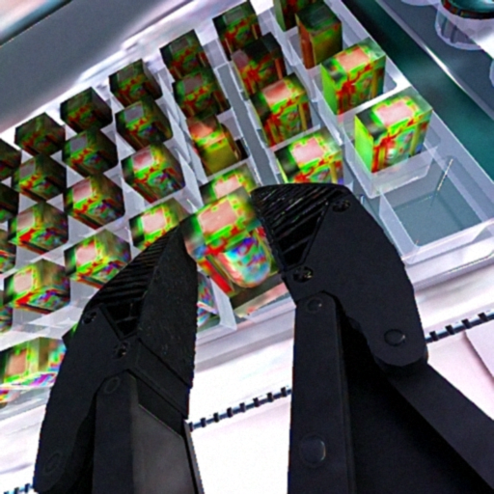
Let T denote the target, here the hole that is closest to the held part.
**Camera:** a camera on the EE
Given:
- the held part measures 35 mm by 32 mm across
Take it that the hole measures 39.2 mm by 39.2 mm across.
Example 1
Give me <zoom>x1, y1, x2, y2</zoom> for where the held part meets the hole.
<zoom>160, 130, 380, 350</zoom>
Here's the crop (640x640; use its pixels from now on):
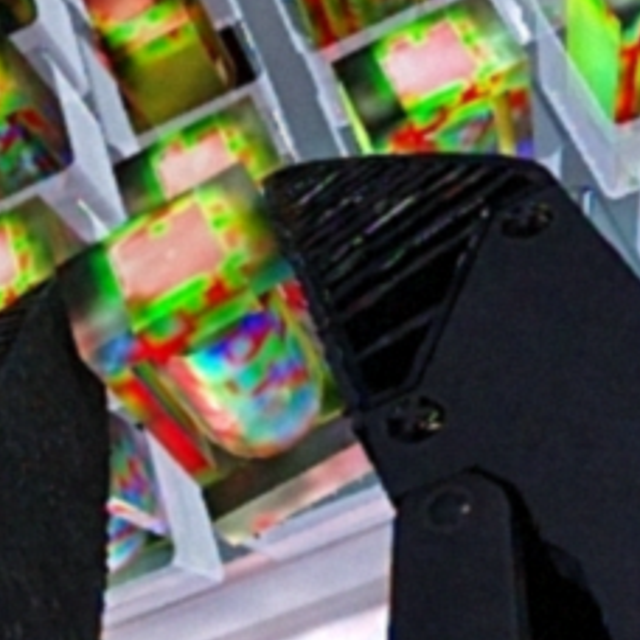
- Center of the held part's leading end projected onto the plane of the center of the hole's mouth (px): (298, 445)
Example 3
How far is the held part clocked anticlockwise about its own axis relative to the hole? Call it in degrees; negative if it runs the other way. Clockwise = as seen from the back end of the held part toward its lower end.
9
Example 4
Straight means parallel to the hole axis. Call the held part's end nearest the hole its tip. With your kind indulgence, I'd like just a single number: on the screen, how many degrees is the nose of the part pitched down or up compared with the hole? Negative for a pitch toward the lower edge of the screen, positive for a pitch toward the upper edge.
-14°
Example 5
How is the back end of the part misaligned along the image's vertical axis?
Tilted up
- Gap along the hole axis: 6 mm
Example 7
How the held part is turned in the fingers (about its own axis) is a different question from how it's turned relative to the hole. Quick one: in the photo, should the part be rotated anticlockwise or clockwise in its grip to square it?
It should be rotated clockwise in its grip.
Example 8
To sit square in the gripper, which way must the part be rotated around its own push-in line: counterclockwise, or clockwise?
It must be rotated clockwise, by 8 degrees.
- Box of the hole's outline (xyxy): [166, 281, 426, 547]
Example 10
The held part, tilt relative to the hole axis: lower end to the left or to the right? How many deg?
Right, 4°
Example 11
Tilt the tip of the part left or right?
Left
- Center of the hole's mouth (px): (287, 409)
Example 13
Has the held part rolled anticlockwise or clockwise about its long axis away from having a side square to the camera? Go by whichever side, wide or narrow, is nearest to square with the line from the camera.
Clockwise
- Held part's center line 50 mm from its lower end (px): (170, 263)
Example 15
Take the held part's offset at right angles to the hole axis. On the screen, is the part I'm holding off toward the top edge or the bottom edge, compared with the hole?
bottom
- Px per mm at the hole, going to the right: 5.1
